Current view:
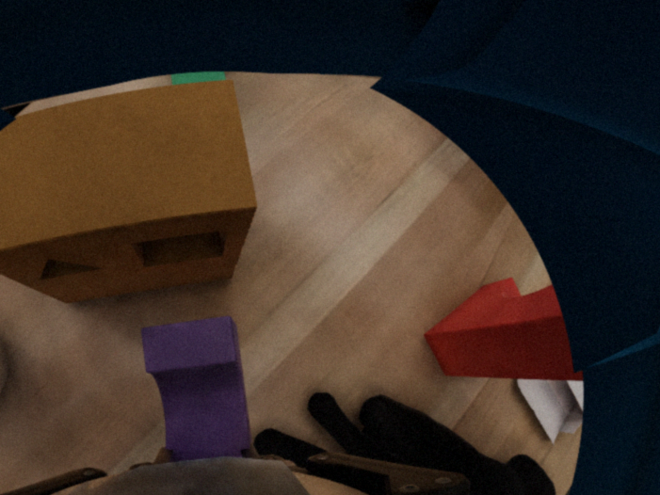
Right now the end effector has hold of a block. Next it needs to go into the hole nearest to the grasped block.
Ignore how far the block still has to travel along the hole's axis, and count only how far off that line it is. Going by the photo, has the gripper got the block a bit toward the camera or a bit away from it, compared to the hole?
A bit away from the camera, 5.9 mm.
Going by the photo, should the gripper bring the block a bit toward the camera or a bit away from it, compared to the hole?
A bit toward the camera, 5.9 mm.
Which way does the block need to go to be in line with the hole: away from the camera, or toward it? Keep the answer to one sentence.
It needs to go toward the camera.
